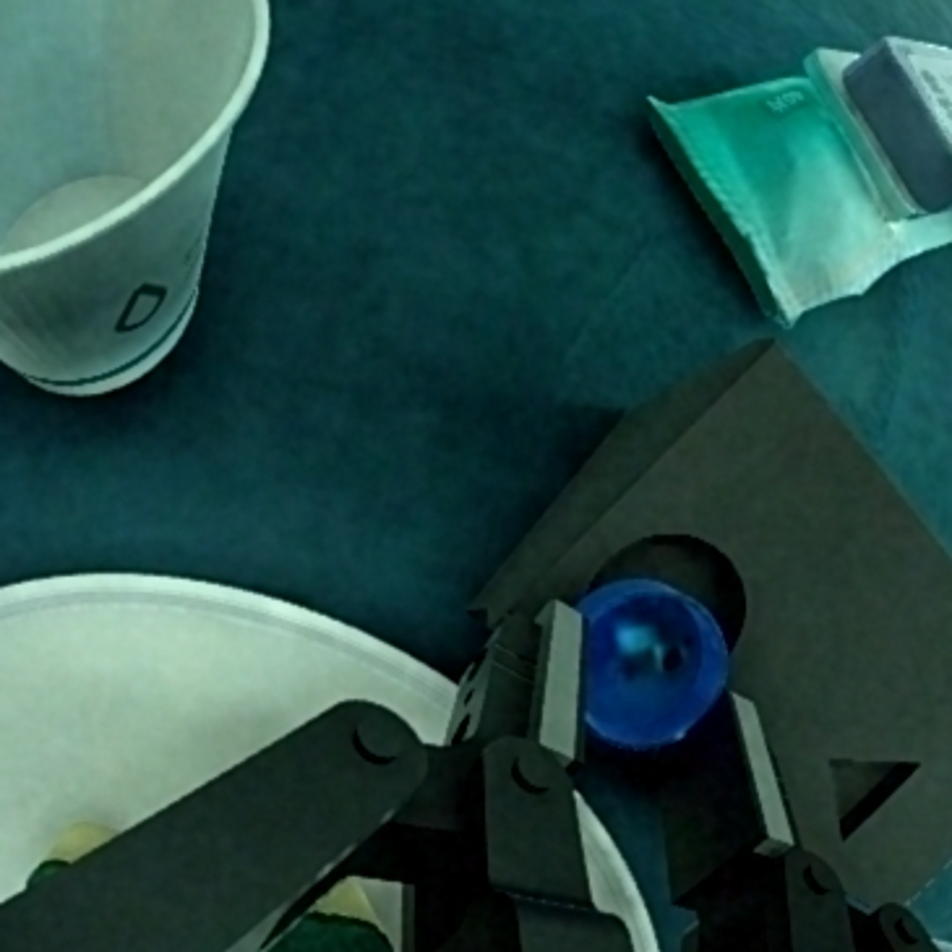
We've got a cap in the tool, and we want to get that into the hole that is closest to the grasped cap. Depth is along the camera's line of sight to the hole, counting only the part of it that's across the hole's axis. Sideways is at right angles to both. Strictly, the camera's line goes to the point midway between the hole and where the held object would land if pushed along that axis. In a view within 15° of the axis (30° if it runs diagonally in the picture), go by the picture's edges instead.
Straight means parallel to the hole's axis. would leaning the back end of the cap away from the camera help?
yes
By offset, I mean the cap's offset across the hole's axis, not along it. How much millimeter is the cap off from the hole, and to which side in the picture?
9.6 mm to the left
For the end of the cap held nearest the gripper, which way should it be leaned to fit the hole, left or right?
left
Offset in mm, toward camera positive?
-2.3 mm
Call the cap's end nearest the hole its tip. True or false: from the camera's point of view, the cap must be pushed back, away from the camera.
False
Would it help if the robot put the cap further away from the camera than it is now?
No
